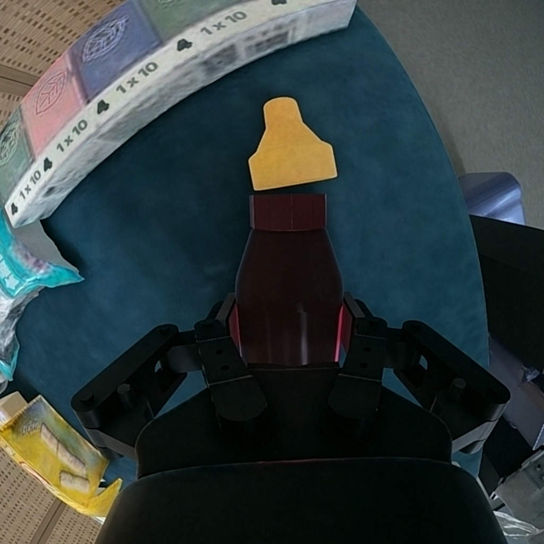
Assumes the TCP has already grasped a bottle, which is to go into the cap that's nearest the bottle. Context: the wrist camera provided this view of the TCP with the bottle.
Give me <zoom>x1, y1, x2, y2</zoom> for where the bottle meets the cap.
<zoom>160, 130, 460, 430</zoom>
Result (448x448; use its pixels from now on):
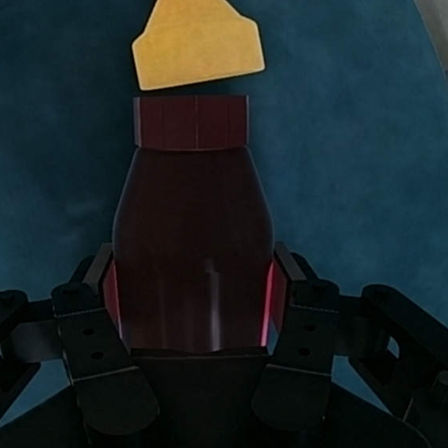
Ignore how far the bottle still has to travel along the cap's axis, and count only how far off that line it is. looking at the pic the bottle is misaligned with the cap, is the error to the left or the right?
to the left
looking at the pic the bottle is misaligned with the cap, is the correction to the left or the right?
to the right
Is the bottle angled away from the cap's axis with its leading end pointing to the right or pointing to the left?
right
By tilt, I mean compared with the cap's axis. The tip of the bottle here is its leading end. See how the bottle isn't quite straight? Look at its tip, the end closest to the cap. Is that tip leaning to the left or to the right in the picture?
Right
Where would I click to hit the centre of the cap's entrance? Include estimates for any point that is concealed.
[202, 79]
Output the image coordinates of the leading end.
[191, 95]
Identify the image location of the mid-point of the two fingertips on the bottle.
[192, 268]
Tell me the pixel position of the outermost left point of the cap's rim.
[147, 89]
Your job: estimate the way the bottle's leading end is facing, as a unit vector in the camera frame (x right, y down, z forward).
[-0.03, -0.96, -0.28]
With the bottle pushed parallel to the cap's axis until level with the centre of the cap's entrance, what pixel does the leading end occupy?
[188, 80]
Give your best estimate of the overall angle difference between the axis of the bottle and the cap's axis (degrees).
9
